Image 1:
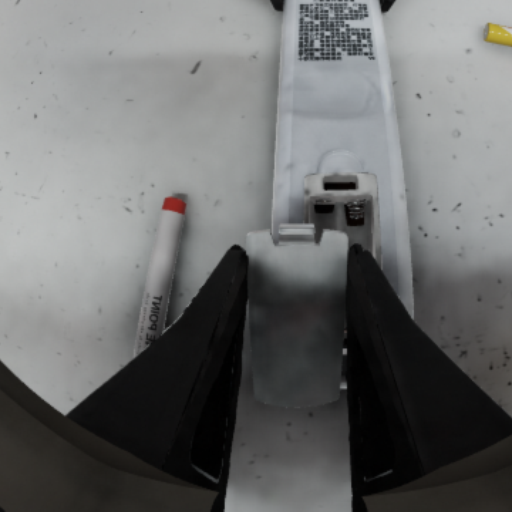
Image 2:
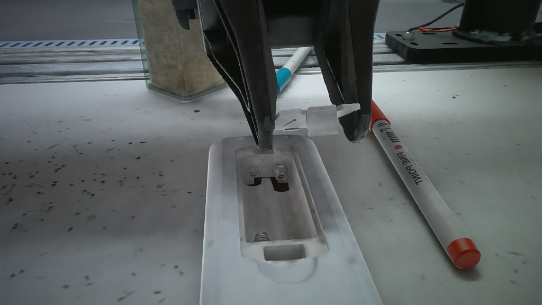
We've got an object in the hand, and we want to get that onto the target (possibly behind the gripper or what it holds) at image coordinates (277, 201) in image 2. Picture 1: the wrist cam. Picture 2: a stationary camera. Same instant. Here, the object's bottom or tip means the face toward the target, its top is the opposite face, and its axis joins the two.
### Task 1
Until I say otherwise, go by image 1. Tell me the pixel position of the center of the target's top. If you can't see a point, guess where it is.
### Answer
(340, 244)

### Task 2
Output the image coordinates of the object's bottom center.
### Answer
(296, 226)

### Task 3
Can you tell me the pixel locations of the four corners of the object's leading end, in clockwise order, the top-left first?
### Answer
(279, 222), (313, 222), (313, 229), (279, 229)

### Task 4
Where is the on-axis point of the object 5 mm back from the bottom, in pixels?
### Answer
(296, 232)

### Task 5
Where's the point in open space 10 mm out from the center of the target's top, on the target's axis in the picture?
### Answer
(342, 240)

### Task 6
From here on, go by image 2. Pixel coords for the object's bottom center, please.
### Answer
(323, 135)

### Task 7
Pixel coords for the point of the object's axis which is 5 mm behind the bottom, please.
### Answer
(321, 119)

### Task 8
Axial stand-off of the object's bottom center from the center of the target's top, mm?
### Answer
25 mm

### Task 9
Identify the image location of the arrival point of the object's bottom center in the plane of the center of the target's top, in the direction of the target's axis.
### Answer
(317, 202)

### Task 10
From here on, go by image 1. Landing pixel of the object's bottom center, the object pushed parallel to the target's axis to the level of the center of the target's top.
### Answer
(298, 240)

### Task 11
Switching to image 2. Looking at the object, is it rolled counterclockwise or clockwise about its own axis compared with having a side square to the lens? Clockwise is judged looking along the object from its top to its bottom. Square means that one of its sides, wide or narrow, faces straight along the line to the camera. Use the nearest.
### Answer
counterclockwise

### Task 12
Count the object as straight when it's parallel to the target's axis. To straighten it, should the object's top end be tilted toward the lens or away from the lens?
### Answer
Toward the lens, 30 degrees.

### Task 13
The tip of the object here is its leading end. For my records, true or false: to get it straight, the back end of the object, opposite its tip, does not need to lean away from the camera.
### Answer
True
